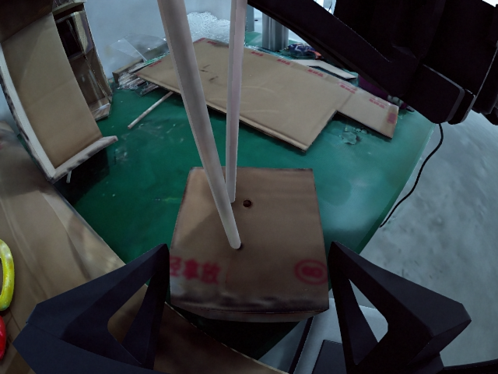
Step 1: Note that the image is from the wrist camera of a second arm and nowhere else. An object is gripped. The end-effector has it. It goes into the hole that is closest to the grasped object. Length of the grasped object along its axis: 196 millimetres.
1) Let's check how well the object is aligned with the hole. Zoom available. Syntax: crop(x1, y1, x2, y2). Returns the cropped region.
crop(190, 130, 290, 230)
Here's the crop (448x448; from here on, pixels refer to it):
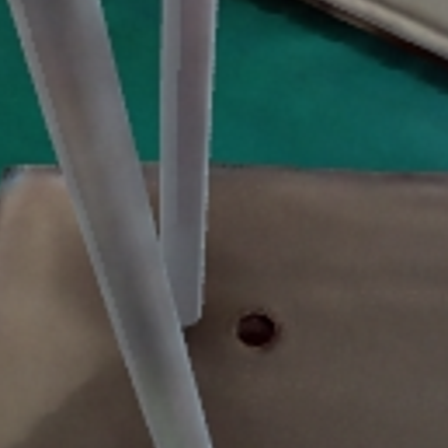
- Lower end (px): [180, 314]
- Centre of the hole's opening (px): [255, 329]
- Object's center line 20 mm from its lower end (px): [183, 186]
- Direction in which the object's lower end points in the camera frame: [-0.08, 0.67, 0.74]
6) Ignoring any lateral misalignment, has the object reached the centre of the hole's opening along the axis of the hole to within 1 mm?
Yes
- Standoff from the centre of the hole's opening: 0.6 mm
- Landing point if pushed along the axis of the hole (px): [181, 318]
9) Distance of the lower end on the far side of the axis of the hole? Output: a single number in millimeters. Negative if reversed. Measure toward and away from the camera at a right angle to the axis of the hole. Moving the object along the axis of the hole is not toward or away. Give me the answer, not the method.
2.5
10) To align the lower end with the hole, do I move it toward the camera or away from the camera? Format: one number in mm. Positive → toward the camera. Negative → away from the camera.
2.5
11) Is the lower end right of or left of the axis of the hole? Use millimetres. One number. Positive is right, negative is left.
-8.2
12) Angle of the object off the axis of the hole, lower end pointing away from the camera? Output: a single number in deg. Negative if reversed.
-2
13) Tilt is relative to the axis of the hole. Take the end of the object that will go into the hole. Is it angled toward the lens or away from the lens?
Toward the lens
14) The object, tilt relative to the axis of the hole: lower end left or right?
Left
